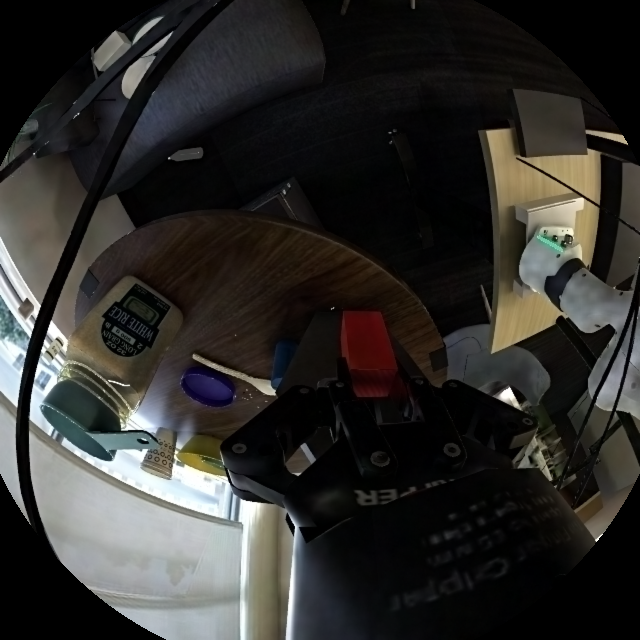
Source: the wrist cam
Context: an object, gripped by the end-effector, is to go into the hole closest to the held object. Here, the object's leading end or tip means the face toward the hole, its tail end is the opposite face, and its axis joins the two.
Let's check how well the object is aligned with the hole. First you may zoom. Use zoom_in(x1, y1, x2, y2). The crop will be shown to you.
zoom_in(260, 300, 420, 460)
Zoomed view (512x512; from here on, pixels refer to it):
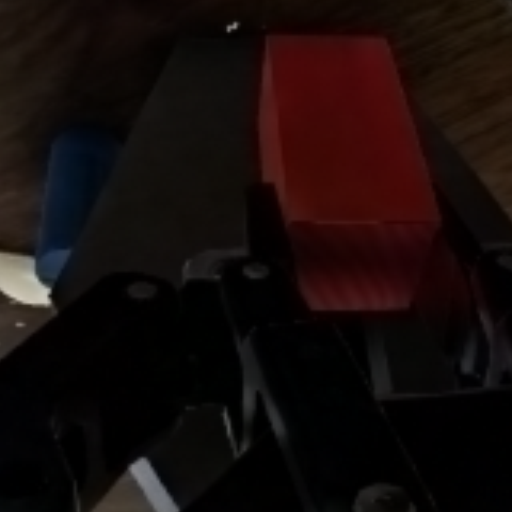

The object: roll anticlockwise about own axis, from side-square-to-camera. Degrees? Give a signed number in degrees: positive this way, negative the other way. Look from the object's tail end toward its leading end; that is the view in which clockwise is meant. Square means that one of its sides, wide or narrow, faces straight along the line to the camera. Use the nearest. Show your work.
Across its leading end, its midline runs from (264, 207) to (386, 207)
Square to the camera, that would run from (265, 195) to (387, 219)
So it's rolled about 15° anticlockwise
Final answer: 15

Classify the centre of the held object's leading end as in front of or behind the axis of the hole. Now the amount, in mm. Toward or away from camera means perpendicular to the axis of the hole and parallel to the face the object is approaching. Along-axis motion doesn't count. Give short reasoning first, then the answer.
Leading end at (326, 208), hole at (312, 290)
Gap along the axis ≈ 26.6 mm
Pushed straight in, it lands at (314, 273)
Its miss has a component of 17.0 px away from the viewer
Scale that way ≈ 3.11 px/mm
Offset = 17.0 / 3.11 = 5.5 mm
Final answer: Behind, 5.5 mm

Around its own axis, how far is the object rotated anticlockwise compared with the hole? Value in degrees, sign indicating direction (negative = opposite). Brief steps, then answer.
Across its leading end, its midline runs from (264, 207) to (386, 207)
Matched to the hole, that would run from (264, 208) to (386, 206)
So it's rolled about 1° clockwise
Final answer: -1
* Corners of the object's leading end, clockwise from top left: (257, 123), (367, 124), (409, 309), (272, 312)
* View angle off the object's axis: 43°
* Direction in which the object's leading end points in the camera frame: [-0.02, 0.79, 0.61]
